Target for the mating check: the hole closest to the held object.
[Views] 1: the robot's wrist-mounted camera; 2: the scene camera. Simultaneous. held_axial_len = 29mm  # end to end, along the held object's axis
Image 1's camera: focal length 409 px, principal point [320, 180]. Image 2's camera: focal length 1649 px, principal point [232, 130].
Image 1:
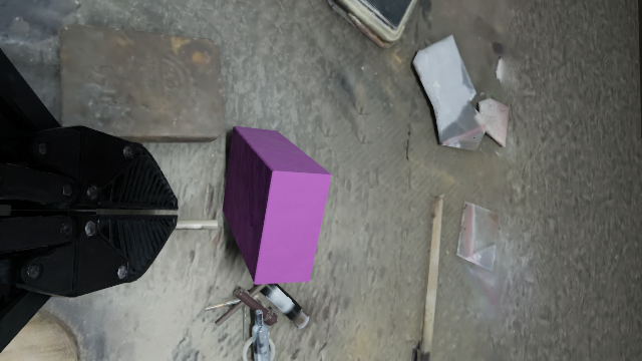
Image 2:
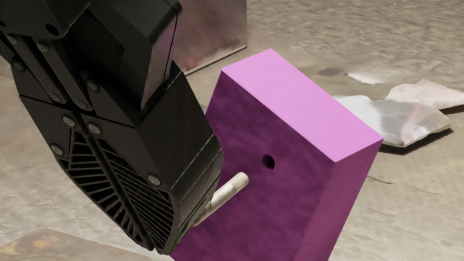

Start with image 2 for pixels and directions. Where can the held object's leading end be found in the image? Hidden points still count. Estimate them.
[243, 178]
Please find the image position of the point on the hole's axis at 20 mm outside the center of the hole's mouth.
[232, 179]
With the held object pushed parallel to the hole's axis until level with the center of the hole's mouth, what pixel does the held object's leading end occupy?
[273, 163]
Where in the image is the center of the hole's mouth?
[268, 162]
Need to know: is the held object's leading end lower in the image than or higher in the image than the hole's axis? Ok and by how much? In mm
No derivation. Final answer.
Lower, 1.2 mm
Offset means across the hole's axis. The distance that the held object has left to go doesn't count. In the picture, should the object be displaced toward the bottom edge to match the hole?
No
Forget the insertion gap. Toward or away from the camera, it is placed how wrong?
Too much toward the camera
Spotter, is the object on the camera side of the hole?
Yes
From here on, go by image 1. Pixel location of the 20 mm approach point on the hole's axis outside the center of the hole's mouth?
[210, 219]
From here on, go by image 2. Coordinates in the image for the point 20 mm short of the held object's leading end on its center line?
[207, 207]
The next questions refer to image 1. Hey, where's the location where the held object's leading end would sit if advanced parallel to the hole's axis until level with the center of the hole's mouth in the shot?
[251, 224]
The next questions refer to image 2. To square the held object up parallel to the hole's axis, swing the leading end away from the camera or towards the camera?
Away
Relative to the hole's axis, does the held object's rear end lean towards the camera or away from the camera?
Away
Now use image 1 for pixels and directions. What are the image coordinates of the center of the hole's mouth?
[251, 220]
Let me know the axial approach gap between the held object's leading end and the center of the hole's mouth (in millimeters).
16.6 mm
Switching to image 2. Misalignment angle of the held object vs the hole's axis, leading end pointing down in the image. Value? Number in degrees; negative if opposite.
-10.3
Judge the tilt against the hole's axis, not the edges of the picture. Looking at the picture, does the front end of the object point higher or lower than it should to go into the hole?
higher
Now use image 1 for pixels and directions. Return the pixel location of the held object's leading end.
[217, 224]
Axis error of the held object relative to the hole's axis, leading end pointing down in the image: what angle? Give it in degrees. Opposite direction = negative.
-1.2
